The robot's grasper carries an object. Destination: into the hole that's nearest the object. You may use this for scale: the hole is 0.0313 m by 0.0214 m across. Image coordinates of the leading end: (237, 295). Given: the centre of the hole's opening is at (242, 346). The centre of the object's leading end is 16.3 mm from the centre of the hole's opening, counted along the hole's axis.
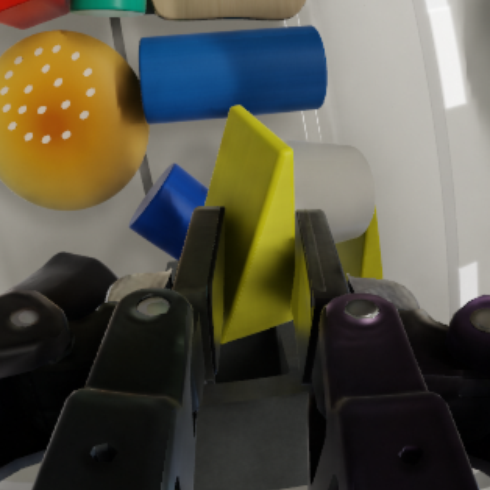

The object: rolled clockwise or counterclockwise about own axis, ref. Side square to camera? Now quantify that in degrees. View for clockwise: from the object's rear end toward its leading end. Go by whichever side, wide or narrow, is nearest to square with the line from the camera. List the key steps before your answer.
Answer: Across its leading end, its midline runs from (201, 306) to (272, 284)
Square to the camera, that would run from (199, 299) to (274, 290)
So it's rolled about 15° counterclockwise
Answer: counterclockwise, 15°
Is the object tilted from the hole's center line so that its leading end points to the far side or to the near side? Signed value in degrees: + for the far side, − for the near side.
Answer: 16
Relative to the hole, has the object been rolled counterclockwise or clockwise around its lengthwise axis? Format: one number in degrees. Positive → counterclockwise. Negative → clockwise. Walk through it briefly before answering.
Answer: Across its leading end, its midline runs from (201, 306) to (272, 284)
Matched to the hole, that would run from (199, 299) to (274, 291)
So it's rolled about 16° counterclockwise
Answer: 16
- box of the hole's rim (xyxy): [202, 313, 290, 384]
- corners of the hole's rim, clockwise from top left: (203, 322), (274, 313), (290, 373), (202, 384)
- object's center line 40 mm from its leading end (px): (220, 162)
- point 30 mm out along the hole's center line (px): (228, 249)
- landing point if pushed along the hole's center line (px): (244, 345)
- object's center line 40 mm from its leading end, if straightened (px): (216, 148)
